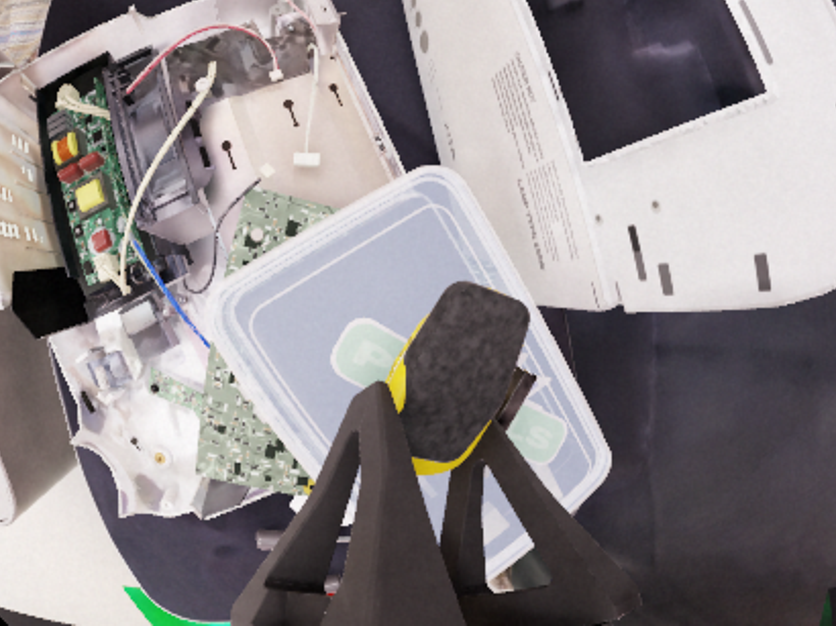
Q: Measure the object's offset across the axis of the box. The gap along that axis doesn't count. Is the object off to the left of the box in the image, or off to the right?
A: It's off to the left.
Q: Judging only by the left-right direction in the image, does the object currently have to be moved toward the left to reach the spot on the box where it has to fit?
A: No
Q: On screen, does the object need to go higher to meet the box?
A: No
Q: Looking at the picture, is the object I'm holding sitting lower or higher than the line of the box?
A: higher
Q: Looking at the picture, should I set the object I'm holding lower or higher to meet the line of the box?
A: lower
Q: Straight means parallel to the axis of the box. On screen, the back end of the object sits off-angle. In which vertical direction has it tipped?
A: Down
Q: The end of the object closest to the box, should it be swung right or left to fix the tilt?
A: It should be swung right.
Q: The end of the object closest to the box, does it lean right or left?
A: It leans left.
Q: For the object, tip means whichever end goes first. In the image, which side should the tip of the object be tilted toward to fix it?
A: Right
